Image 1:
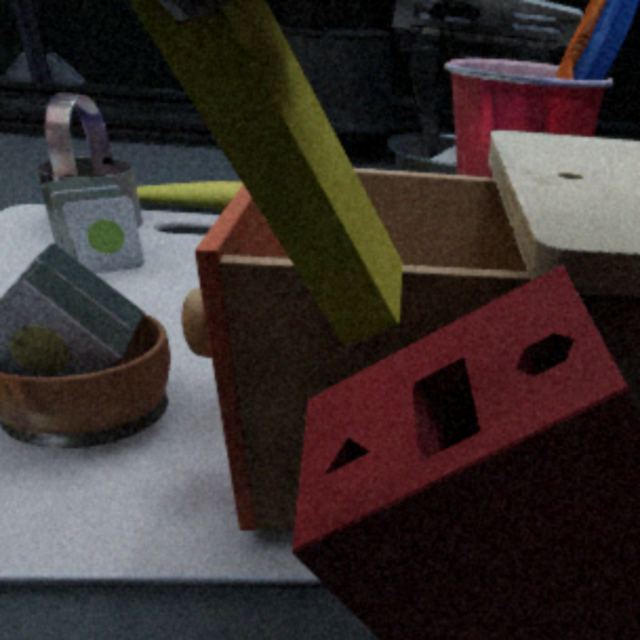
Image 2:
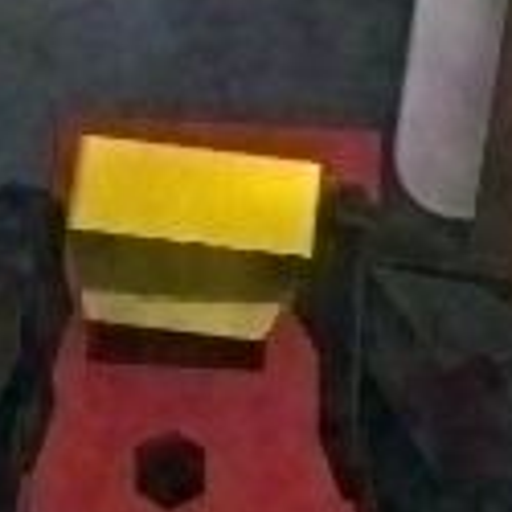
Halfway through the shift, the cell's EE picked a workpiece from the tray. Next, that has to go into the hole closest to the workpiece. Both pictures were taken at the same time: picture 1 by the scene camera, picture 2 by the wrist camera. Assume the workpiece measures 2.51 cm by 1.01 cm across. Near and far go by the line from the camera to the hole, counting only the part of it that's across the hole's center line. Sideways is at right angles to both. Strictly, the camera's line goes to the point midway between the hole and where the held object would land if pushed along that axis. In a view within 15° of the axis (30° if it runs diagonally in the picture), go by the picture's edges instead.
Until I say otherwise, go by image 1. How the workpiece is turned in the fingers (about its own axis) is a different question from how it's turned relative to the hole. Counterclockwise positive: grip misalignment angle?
-5°
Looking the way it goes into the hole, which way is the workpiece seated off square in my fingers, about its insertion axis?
Clockwise
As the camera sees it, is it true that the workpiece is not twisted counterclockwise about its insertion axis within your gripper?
Yes
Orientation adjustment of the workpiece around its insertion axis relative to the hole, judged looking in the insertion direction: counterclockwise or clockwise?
counterclockwise
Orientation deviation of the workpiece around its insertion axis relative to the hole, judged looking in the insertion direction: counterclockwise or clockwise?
clockwise
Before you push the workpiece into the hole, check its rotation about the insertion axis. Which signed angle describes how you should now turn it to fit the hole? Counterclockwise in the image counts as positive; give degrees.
+4°
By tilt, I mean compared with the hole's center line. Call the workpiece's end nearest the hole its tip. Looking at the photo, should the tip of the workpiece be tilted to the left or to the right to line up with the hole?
To the right.
